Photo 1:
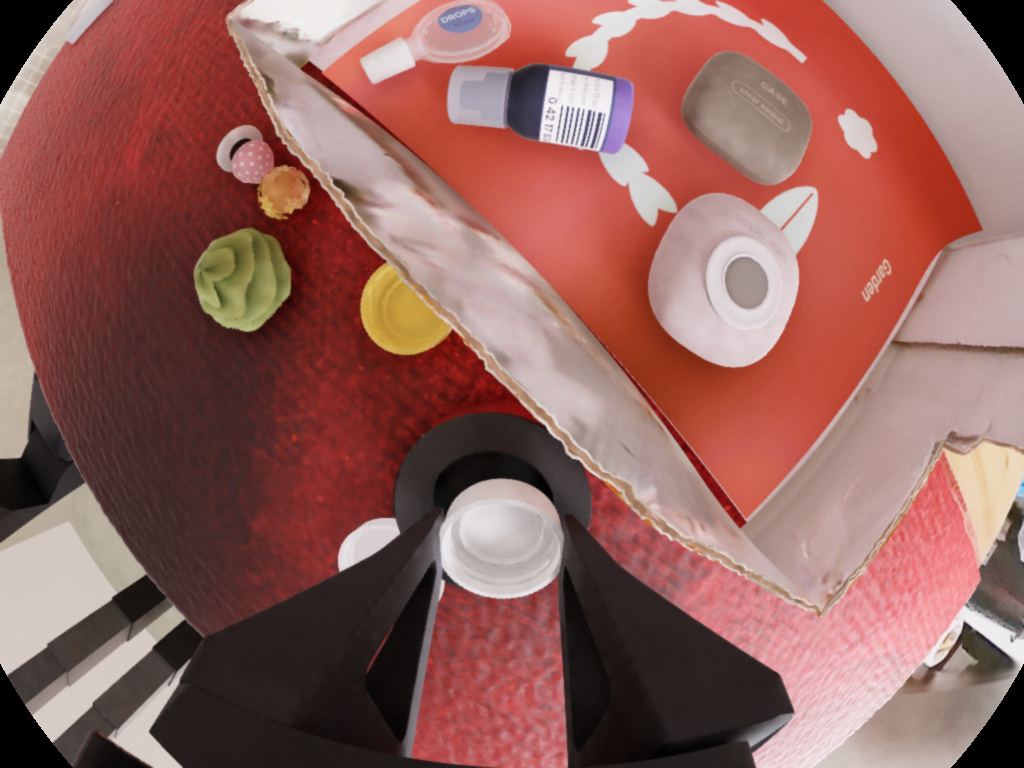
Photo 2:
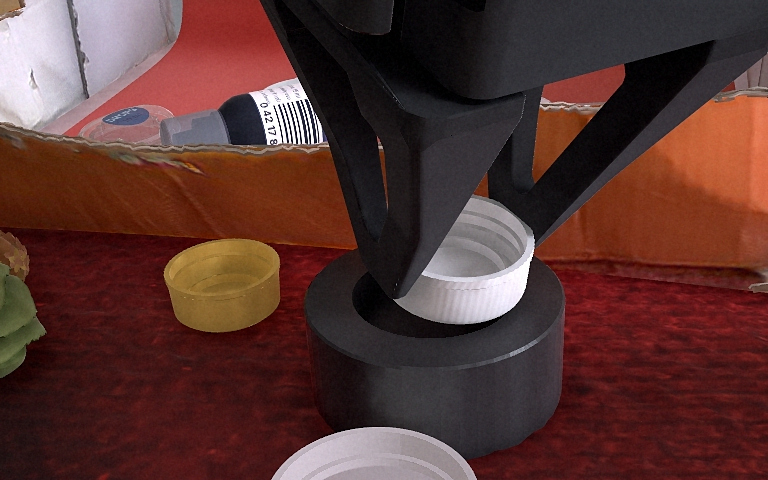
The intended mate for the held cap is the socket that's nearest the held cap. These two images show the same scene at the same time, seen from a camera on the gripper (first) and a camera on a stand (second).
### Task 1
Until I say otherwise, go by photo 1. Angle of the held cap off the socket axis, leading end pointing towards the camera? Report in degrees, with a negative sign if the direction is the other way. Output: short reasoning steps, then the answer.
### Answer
Leading end at (503, 525)
10 mm back along its center line: (501, 545)
If it were straight, that would be at (501, 540)
The difference has a component of 4.8 px away from the camera
At about 3.14 px/mm, that's 4.8 / 3.14 = 1.5 mm
Its rear end leans asin(1.5 / 10) = 9° that way, so its leading end points towards the camera
Answer: 9
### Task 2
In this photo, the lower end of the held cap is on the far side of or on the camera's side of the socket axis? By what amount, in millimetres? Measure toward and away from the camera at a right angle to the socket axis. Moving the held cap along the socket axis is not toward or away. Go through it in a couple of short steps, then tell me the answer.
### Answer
Photo 1: leading end at (503, 525), socket at (491, 512)
Photo 2: leading end at (453, 281), socket at (433, 292)
Let g be the gap along the axis, d the offset away from photo 1's camera, and s the offset to the right in photo 1
s ≈ 4.1 mm
In photo 1 it looks 3.4 mm out along the axis: 0.4 g + 0.91 d - 0.04 s = 3.4
In photo 2 it looks 2.3 mm out along the axis: 0.85 g - 0.46 d + 0.24 s = 2.3
Solving: g = 3.0 mm, d = 2.6 mm
Answer: far side, 2.6 mm
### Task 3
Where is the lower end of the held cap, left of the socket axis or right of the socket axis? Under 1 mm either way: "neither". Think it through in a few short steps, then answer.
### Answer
Leading end at (503, 525), socket at (491, 512)
Gap along the axis ≈ 3.0 mm
Pushed straight in, it lands at (503, 521)
Its miss has a component of 13.5 px right
Scale that way ≈ 3.31 px/mm
Offset = 13.5 / 3.31 = 4.1 mm
Answer: right
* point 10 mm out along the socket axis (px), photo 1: (488, 526)
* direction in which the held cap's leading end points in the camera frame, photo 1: [0.02, -0.24, 0.97]
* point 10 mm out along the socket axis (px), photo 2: (432, 255)
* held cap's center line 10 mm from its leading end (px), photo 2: (456, 247)
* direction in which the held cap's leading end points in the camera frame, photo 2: [-0.03, 0.81, 0.58]
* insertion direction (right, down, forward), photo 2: [0.05, 0.88, 0.47]
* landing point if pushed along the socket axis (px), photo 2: (453, 292)
